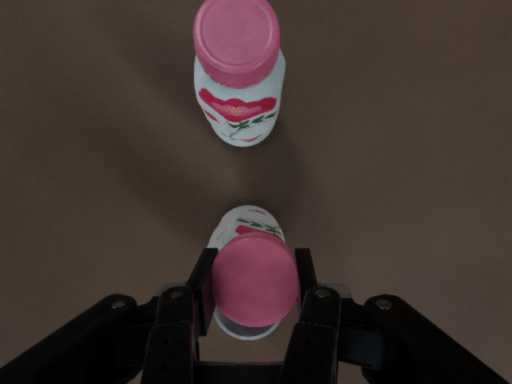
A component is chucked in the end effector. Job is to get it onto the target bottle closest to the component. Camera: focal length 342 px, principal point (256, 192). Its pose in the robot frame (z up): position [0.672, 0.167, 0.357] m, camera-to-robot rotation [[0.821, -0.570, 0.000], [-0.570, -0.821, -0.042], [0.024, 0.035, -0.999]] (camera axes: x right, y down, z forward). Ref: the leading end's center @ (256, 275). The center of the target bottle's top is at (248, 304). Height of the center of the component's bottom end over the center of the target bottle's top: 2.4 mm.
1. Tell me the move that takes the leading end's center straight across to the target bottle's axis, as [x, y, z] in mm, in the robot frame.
[-11.2, -10.2, 0.0]
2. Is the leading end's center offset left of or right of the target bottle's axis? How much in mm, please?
Right, 4.0 mm
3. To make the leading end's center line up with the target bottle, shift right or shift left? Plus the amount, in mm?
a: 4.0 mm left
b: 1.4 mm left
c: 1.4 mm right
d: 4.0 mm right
a
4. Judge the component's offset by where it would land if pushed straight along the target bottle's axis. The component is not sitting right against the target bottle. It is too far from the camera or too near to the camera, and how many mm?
Too near to the camera, by 14.6 mm.
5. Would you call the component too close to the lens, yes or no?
Yes
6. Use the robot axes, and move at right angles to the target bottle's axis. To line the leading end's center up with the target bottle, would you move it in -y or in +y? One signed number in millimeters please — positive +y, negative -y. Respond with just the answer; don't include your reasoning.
-10.2
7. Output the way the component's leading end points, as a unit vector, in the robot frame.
[0.06, -0.07, -1.00]
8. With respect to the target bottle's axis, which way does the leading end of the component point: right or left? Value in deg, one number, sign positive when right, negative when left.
5
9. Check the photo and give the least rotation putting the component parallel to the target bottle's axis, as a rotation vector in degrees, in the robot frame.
[4, 3, 0]
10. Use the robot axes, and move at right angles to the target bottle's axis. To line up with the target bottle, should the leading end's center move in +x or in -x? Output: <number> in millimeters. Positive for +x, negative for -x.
-11.2
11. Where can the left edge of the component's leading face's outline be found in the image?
(213, 276)
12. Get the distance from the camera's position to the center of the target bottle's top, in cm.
17.0 cm
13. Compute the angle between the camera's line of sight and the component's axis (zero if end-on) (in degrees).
15 degrees
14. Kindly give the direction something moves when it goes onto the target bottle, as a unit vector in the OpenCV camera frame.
[-0.02, -0.03, 1.00]
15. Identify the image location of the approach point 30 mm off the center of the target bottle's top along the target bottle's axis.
(248, 333)
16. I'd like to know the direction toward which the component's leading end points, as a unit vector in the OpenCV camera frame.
[0.06, -0.01, 1.00]
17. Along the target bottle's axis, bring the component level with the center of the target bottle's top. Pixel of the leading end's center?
(255, 273)
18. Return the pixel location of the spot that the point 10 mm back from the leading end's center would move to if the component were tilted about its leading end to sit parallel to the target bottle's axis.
(256, 281)
